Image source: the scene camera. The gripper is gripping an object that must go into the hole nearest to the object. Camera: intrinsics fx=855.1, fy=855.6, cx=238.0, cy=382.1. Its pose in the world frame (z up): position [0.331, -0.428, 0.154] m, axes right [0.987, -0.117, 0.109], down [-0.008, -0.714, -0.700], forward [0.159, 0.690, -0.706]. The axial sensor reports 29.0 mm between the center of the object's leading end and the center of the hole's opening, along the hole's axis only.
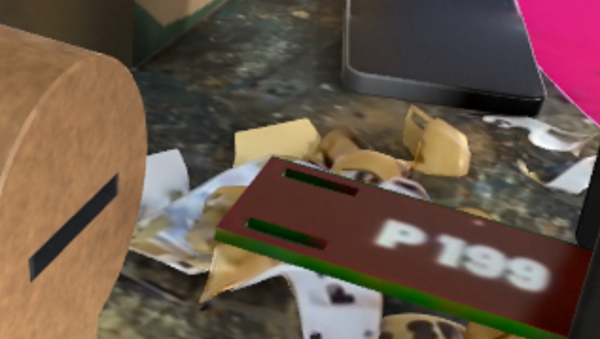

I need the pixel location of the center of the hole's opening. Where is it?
(77, 224)
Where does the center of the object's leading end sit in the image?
(244, 195)
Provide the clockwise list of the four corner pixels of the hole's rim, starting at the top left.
(32, 255), (115, 175), (114, 196), (34, 278)
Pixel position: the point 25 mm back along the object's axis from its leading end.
(377, 235)
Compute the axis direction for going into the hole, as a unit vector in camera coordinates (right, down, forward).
[-0.92, -0.33, 0.19]
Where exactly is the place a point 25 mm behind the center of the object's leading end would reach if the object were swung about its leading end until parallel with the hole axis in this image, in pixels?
(376, 237)
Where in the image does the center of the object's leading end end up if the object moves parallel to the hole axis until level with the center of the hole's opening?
(101, 150)
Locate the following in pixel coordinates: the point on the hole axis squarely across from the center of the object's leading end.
(218, 271)
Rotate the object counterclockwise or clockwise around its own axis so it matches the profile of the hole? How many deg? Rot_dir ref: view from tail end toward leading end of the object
1° counterclockwise
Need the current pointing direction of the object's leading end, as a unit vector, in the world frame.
[-0.88, 0.47, -0.01]
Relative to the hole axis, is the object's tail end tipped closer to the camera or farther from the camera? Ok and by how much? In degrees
0°
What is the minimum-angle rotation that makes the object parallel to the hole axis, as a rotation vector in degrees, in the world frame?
[0, 1, 0]
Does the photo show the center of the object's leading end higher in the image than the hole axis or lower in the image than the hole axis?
Higher
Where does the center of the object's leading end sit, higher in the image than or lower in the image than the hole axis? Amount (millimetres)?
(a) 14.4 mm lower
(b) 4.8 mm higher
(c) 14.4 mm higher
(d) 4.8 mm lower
c
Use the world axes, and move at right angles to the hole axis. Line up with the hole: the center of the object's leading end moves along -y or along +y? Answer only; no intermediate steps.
-y
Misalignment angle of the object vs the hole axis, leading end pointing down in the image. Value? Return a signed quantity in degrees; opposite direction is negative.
+1
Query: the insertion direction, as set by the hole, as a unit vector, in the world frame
[-0.88, 0.48, 0.00]
